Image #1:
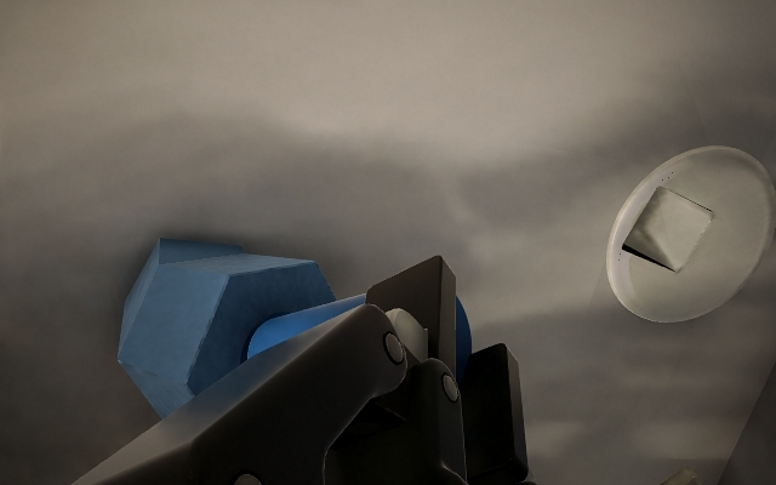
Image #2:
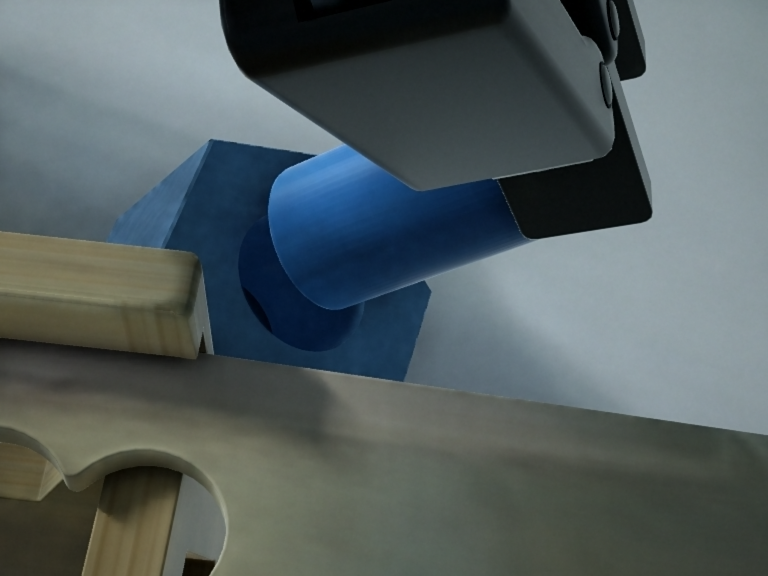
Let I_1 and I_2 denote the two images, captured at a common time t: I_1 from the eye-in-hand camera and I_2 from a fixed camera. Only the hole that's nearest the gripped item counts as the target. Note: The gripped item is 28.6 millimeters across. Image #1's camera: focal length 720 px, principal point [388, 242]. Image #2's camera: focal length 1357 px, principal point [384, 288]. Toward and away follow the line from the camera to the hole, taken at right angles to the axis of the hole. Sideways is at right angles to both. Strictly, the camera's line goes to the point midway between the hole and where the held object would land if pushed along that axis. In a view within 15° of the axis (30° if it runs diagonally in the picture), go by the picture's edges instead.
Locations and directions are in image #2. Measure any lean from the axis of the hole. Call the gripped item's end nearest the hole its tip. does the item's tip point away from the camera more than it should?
no
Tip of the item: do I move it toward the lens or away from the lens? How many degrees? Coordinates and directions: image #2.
Away from the lens, 16°
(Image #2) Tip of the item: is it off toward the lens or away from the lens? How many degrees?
Toward the lens, 16°
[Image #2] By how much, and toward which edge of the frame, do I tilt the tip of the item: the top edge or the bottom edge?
10° toward the bottom edge
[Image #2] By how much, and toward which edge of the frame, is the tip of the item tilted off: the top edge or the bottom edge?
10° toward the top edge
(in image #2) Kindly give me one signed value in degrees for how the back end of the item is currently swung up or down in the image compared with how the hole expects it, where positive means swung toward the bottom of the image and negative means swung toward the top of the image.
+10°
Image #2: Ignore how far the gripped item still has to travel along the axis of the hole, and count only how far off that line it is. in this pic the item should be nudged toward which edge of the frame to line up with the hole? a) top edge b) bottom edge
b
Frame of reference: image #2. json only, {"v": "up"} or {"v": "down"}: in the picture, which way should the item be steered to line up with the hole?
{"v": "down"}
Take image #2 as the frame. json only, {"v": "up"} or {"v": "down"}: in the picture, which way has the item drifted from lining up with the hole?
{"v": "up"}
